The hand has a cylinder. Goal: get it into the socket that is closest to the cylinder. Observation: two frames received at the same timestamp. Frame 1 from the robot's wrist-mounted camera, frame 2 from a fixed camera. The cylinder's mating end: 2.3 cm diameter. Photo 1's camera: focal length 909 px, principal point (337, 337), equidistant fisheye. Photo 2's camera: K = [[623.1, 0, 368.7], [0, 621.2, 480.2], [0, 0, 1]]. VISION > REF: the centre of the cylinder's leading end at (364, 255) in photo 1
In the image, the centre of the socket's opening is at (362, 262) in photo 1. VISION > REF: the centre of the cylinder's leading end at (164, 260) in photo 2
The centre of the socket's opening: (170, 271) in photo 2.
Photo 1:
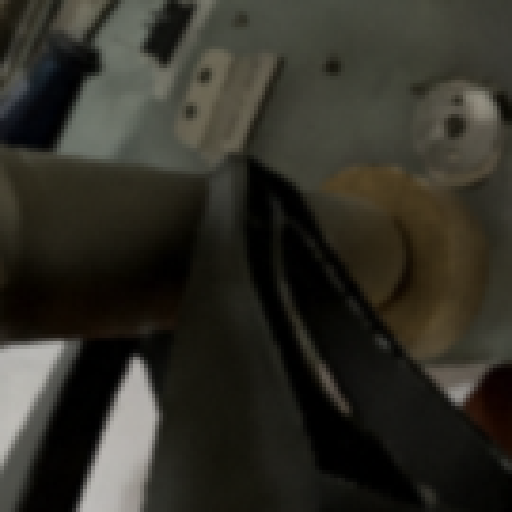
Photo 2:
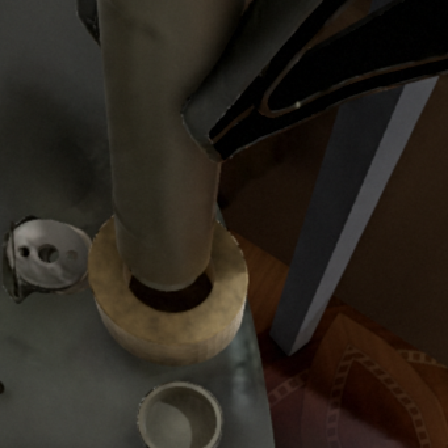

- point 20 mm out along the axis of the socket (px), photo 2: (166, 232)

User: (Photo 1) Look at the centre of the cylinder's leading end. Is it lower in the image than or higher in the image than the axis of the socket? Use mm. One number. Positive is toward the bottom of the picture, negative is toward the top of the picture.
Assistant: -1

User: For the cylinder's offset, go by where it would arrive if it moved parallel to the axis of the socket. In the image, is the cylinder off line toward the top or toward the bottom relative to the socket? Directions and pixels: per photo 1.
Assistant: Toward the top

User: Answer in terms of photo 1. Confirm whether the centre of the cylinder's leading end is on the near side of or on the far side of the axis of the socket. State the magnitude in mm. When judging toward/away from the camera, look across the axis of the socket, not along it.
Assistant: 2 mm to the near side

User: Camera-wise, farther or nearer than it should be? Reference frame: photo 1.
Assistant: Nearer
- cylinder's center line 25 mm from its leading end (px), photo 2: (165, 195)
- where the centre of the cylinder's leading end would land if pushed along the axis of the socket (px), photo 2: (164, 264)
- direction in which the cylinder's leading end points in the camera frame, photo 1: [0.45, -0.07, 0.89]

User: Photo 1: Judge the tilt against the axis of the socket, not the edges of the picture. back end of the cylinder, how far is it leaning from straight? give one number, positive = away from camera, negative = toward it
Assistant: -7.9°

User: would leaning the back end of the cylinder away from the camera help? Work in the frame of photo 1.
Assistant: yes
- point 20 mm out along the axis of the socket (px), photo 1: (305, 252)

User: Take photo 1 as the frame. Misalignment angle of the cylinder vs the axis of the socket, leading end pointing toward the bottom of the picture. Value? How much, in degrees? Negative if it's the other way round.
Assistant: -3.6

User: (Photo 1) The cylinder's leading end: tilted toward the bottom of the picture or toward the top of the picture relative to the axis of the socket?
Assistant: up
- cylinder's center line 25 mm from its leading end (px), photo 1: (305, 253)
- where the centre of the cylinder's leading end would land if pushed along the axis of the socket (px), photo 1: (370, 256)

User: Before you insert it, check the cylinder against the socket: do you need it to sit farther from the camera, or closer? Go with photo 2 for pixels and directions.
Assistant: Closer

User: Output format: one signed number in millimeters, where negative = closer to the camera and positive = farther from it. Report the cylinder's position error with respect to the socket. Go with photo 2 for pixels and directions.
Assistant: 2
